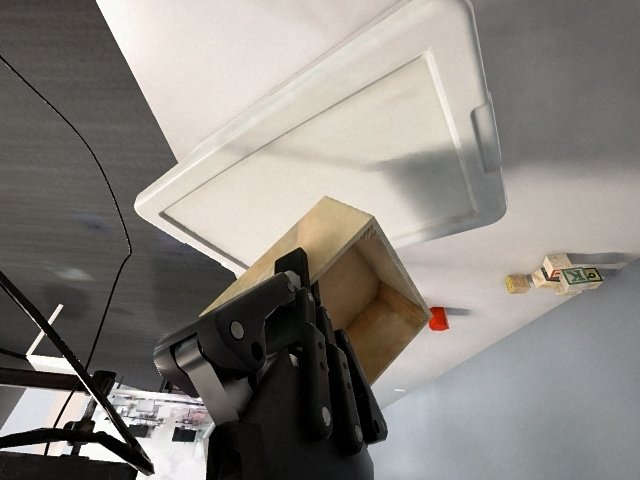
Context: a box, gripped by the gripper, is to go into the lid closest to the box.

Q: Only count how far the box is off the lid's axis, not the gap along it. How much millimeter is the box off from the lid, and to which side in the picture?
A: 12.3 mm to the right
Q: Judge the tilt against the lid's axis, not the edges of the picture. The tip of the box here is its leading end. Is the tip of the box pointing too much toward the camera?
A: No
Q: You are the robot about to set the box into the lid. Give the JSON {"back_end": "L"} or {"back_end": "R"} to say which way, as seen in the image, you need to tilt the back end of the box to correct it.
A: {"back_end": "L"}
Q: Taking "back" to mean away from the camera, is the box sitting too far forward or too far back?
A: too far back
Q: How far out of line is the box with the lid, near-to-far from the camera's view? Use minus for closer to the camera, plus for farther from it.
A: +22.6 mm
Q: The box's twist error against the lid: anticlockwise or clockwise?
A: The twist error is clockwise.
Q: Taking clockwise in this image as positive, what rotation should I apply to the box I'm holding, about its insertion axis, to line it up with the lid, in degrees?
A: -4.0°
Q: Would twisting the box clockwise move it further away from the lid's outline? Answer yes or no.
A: Yes
